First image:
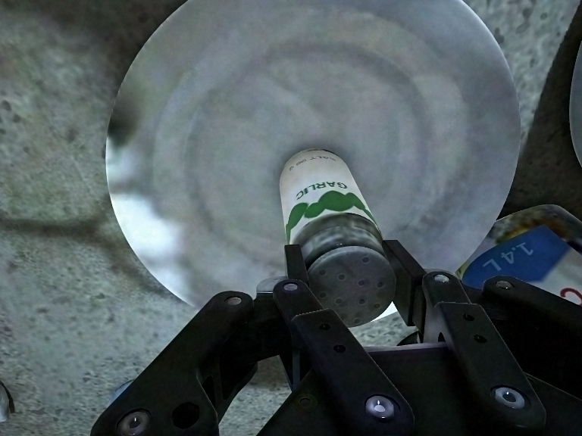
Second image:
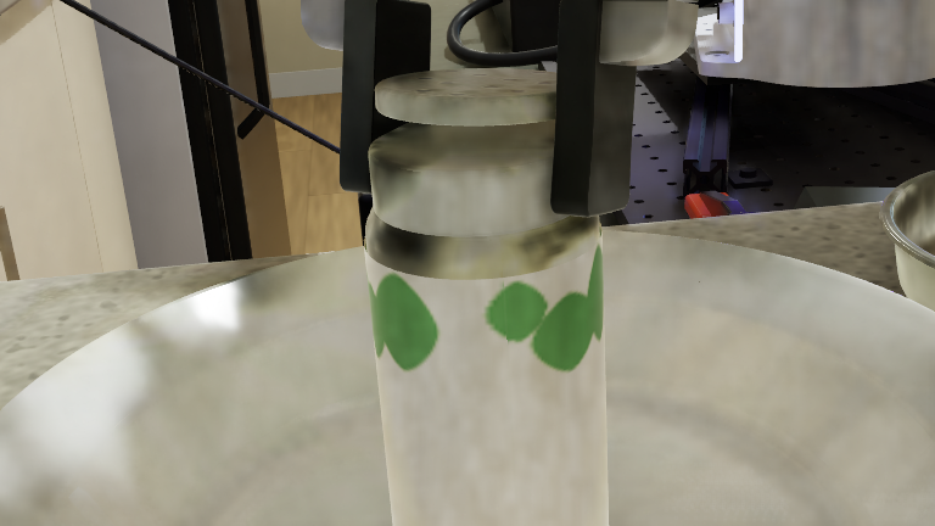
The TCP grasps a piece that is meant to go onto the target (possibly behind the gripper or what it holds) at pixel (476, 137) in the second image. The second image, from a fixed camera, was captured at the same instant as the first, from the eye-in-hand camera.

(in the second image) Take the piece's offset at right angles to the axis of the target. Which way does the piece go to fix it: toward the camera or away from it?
Toward the camera, 1.8 mm.
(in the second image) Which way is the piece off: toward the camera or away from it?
Away from the camera, 1.8 mm.
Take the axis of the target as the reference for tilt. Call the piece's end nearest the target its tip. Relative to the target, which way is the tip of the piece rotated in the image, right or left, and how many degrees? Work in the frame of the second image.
Left, 3 degrees
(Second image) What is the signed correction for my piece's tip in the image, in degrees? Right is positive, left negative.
3°
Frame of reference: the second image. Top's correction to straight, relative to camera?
6° toward the camera.
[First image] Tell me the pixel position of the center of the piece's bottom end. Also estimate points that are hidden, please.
(347, 285)
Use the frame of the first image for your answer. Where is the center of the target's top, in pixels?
(345, 280)
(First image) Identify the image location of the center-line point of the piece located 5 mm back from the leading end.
(350, 292)
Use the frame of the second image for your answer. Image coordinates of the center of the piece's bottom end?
(479, 108)
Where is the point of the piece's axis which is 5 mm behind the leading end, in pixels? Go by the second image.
(479, 81)
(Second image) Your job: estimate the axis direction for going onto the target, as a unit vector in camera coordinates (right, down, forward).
[0.06, 0.92, 0.38]
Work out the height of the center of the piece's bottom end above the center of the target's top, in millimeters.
5.1 mm
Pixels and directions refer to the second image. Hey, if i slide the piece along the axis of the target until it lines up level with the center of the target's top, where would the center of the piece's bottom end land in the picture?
(481, 134)
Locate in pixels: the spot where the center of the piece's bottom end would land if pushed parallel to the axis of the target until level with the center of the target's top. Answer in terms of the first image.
(345, 276)
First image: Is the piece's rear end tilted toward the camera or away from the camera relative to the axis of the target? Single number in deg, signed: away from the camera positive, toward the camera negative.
-6
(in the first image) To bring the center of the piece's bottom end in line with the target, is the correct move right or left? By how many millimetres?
Left, 0.5 mm
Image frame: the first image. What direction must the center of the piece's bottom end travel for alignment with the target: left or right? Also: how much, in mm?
Left, 0.5 mm
